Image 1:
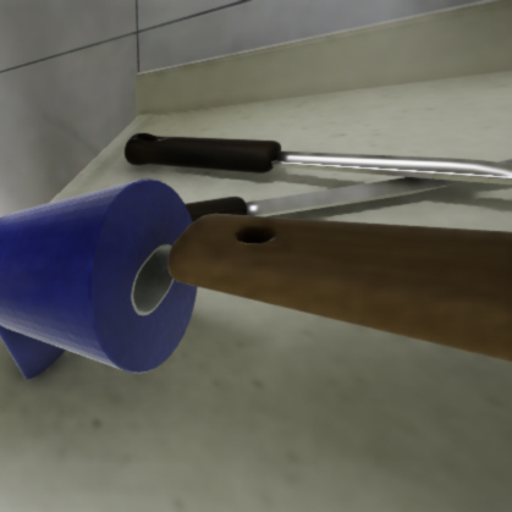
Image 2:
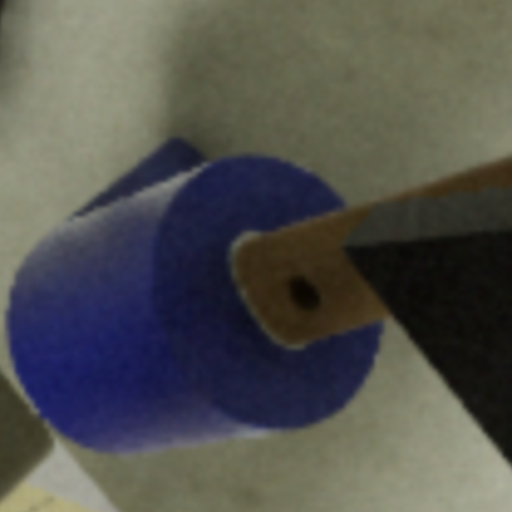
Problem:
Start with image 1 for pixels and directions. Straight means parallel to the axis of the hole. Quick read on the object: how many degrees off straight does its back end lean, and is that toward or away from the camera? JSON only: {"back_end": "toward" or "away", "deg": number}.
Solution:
{"back_end": "away", "deg": 3.9}
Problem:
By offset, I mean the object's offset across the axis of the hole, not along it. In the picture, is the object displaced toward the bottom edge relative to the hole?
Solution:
No
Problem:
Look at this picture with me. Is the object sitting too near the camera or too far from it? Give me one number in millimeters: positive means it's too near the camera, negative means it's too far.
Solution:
+2.9 mm
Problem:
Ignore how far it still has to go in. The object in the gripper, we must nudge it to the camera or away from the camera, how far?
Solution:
Away from the camera, 2.9 mm.
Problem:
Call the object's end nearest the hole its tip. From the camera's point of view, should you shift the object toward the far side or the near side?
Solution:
The far side
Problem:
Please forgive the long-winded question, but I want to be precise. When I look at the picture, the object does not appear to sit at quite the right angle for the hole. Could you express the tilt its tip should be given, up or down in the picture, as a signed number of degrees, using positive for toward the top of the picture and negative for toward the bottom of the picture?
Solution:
-10.8°
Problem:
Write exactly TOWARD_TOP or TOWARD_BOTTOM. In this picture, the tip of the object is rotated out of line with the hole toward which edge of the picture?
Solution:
TOWARD_TOP
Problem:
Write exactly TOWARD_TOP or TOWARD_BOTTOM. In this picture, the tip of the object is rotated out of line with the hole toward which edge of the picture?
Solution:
TOWARD_TOP
